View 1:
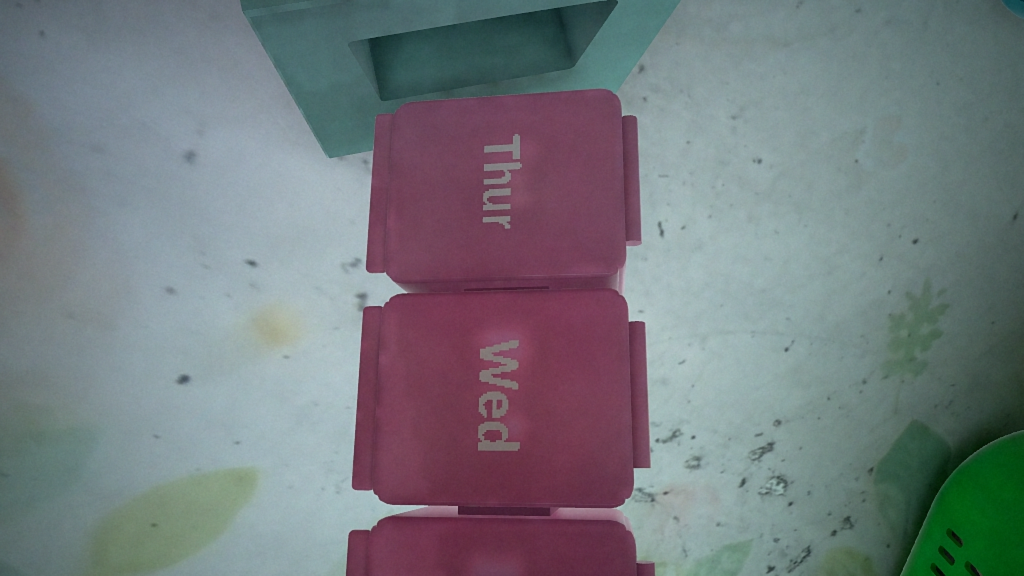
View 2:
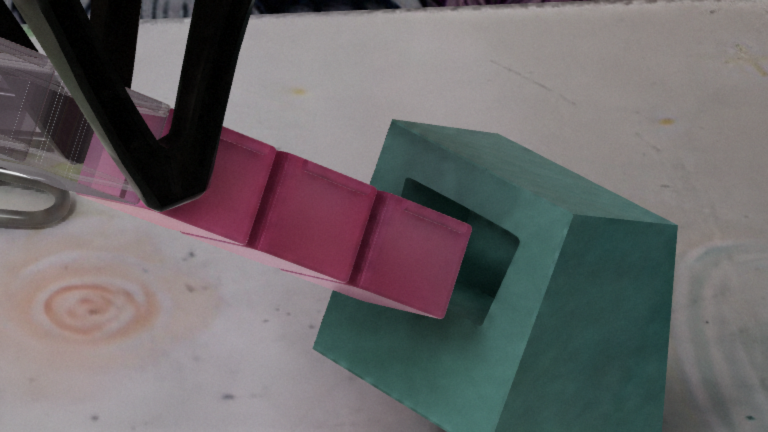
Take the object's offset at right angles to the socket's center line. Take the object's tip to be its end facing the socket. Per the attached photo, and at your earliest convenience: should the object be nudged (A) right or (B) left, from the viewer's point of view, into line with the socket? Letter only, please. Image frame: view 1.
B
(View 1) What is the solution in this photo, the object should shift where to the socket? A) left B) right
A
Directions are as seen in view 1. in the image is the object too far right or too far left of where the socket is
too far right
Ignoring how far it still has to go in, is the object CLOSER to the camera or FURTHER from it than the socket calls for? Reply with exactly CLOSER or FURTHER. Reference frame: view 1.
FURTHER
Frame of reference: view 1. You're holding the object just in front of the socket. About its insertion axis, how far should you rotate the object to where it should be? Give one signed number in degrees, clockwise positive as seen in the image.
+14°
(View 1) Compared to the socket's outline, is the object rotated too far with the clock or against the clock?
against
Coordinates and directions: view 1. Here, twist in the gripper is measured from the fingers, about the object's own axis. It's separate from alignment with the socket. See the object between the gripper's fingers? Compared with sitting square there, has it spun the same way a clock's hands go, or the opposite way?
It has spun the opposite way to a clock's hands, by 9°.
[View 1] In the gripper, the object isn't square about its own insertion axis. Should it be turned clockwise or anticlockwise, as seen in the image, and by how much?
clockwise, 9°
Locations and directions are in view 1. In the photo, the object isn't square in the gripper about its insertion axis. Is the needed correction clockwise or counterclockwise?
Clockwise
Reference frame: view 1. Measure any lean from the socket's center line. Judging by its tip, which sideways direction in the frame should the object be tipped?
Left
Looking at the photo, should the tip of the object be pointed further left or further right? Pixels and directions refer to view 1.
It should be pointed further left.
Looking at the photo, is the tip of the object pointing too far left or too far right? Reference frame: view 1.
It's pointing too far right.
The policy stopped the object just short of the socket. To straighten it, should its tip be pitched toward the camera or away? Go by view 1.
Its tip should be pitched toward the camera.
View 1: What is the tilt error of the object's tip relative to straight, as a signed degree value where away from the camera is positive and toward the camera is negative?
+12°
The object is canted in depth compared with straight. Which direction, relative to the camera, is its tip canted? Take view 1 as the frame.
Away from the camera
